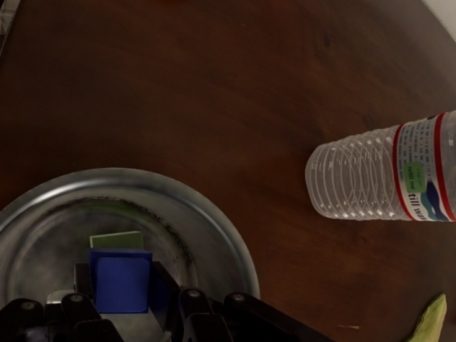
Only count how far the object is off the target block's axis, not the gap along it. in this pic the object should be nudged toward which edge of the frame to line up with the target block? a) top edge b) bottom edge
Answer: a
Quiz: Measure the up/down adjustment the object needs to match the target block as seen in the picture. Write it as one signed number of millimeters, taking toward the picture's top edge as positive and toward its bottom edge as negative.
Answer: +6.3 mm
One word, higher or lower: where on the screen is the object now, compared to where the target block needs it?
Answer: lower
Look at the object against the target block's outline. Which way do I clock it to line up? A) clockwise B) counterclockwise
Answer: B
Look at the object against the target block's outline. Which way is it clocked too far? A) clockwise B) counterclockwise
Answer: A
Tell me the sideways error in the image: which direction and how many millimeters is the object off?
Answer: Left, 6.3 mm
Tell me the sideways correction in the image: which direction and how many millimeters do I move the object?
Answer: Right, 6.3 mm
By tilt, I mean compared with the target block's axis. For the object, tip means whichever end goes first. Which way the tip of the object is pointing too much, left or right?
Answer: It points too much to the left.
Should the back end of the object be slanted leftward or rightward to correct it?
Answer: It should be slanted leftward.
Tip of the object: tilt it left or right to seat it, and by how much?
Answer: Right by 2°
